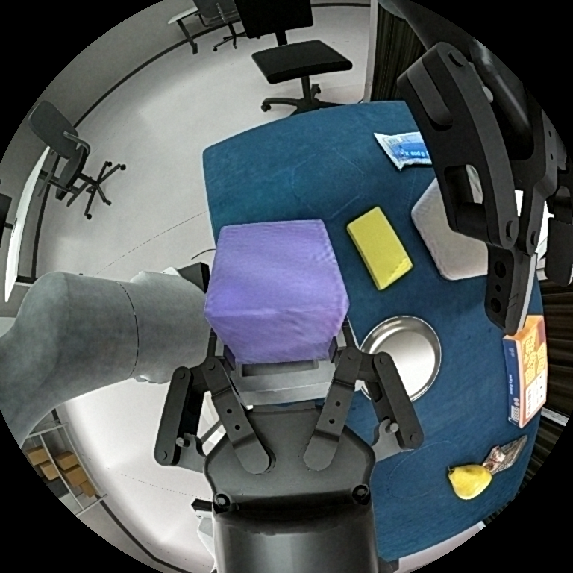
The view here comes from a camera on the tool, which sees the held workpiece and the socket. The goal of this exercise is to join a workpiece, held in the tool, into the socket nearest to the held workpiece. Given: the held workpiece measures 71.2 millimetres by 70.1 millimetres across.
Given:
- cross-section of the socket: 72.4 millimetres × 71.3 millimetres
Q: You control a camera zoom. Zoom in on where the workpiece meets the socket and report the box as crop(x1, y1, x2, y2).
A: crop(210, 220, 440, 450)
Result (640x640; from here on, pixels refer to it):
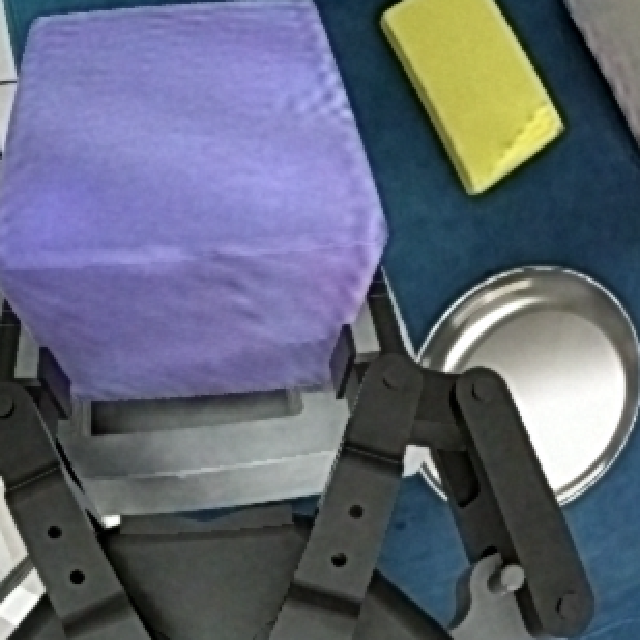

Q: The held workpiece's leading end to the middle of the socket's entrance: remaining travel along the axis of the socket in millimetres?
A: 28.6 mm

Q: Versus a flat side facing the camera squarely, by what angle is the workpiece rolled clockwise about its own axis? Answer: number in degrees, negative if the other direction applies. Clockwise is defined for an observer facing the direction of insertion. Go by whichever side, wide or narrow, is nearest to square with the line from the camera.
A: 2

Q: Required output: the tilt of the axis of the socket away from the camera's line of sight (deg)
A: 35°

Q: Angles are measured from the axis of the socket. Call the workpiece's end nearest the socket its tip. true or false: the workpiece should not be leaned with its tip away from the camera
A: true

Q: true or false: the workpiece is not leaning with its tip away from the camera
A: false

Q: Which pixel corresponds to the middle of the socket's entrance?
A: (178, 331)

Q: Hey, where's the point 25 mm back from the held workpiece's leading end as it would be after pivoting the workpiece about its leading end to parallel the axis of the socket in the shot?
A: (187, 222)

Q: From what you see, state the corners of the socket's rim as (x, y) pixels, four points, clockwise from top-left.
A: (78, 261), (266, 242), (305, 413), (70, 437)

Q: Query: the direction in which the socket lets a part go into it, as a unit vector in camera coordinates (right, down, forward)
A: [0.05, 0.75, 0.66]

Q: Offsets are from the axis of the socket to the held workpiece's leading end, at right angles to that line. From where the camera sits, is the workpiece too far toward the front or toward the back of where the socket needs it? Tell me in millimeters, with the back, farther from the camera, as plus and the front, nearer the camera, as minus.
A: -3.3 mm

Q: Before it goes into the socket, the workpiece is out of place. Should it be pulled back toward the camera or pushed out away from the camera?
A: Pushed out

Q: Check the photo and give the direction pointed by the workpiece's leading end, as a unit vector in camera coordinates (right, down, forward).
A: [0.02, 0.62, 0.78]

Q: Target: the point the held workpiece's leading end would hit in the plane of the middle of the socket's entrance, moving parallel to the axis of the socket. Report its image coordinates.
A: (200, 336)

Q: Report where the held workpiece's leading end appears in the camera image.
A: (193, 282)

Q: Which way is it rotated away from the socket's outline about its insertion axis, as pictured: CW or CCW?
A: CW

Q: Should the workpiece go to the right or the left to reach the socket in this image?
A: The left

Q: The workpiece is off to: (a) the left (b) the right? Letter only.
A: b
